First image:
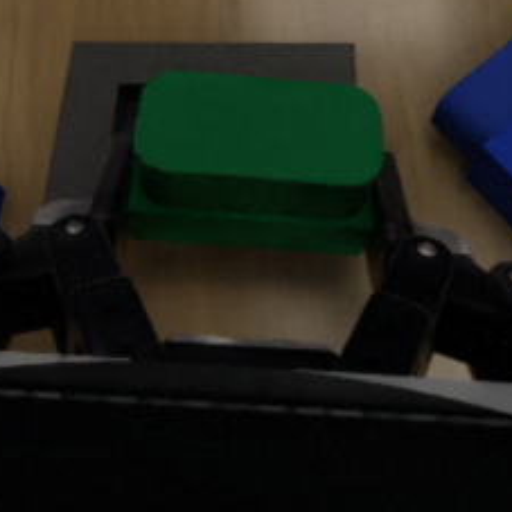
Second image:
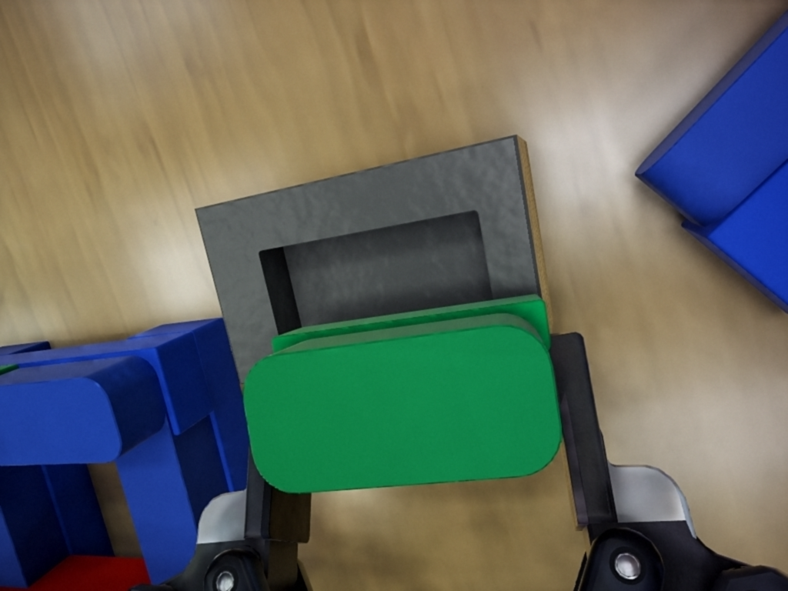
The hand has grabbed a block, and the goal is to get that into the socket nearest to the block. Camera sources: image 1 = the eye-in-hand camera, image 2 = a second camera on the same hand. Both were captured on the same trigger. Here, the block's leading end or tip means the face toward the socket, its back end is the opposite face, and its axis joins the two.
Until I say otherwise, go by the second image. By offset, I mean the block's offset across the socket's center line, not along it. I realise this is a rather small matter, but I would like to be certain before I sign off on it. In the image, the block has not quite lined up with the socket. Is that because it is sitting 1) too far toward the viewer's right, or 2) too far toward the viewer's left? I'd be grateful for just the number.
1
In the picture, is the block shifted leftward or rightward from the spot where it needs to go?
It's shifted rightward.
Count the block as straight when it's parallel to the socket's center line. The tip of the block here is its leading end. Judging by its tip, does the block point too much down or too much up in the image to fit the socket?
down
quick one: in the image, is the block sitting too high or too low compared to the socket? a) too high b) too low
b
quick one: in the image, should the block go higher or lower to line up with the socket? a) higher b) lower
a
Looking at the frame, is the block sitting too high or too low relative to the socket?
Too low
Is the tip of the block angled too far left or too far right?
Too far left
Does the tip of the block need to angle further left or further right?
Further right
